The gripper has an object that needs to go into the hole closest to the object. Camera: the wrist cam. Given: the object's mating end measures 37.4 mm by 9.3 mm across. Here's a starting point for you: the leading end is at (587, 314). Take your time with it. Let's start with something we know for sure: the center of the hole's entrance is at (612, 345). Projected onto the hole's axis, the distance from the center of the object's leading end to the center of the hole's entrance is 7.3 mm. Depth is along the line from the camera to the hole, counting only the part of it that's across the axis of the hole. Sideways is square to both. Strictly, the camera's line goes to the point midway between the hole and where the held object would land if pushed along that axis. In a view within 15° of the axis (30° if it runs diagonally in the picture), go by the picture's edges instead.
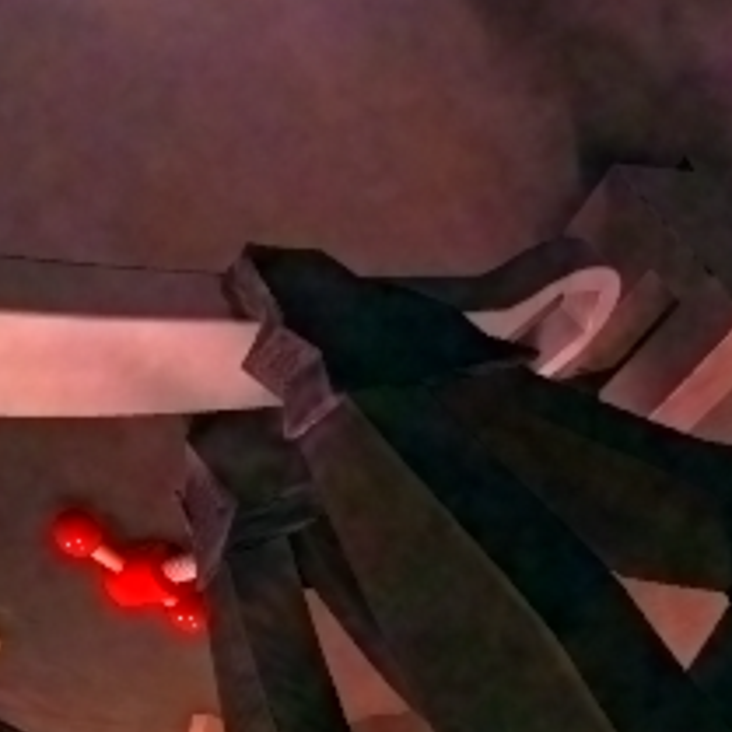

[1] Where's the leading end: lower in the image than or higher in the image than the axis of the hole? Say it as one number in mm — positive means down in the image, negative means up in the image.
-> -8
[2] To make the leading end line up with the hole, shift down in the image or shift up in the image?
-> Down
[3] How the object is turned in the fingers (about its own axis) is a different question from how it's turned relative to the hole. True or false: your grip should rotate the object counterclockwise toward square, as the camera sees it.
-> False
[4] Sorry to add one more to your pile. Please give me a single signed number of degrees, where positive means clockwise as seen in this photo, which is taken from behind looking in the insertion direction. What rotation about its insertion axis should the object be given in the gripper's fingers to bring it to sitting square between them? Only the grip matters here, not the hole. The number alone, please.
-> 2.6
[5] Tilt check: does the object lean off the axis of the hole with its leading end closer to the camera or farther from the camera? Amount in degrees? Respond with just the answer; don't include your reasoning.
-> 3.5° farther
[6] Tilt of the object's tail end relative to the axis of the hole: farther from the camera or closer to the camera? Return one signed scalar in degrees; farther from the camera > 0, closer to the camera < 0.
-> -3.5
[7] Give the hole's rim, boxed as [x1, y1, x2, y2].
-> [552, 267, 681, 415]
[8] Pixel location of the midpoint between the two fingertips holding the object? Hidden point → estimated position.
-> (222, 315)
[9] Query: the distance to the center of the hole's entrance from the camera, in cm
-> 17.9 cm
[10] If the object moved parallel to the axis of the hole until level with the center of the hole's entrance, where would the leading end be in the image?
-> (607, 312)
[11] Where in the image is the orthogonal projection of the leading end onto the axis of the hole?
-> (592, 349)
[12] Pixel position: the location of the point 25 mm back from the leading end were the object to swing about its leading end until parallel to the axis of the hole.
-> (506, 324)
